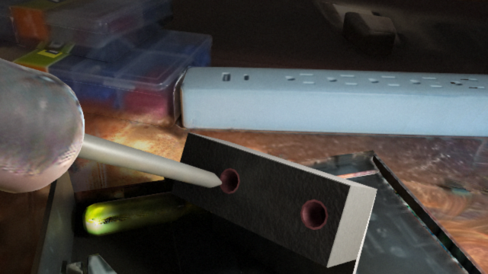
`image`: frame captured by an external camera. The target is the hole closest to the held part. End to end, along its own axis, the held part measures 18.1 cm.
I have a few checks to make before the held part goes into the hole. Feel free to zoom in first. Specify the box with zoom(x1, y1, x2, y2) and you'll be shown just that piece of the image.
zoom(140, 120, 260, 240)
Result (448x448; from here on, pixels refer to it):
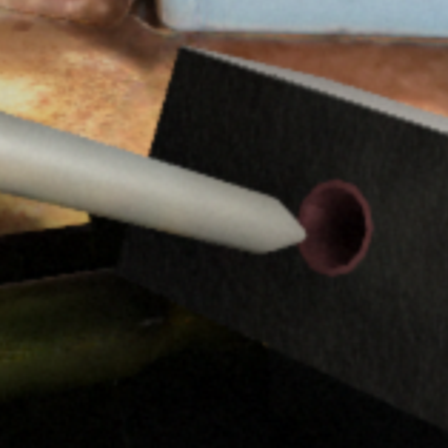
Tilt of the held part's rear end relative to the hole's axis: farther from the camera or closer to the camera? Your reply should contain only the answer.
Closer
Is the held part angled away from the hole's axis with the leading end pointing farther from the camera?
Yes
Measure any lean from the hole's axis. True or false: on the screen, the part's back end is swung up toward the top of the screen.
True
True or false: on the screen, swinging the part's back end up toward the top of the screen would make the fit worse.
True
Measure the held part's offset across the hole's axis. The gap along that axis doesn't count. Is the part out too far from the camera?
Yes
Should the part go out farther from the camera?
No
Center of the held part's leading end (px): (298, 234)
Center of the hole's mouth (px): (333, 227)
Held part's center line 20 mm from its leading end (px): (198, 204)
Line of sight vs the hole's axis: 36.9°
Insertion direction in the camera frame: [0.57, 0.15, 0.81]
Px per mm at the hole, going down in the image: 10.0
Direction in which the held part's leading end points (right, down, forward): [0.38, 0.23, 0.89]
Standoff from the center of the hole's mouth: 3.7 mm
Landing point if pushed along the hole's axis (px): (321, 236)
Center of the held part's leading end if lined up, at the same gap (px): (311, 225)
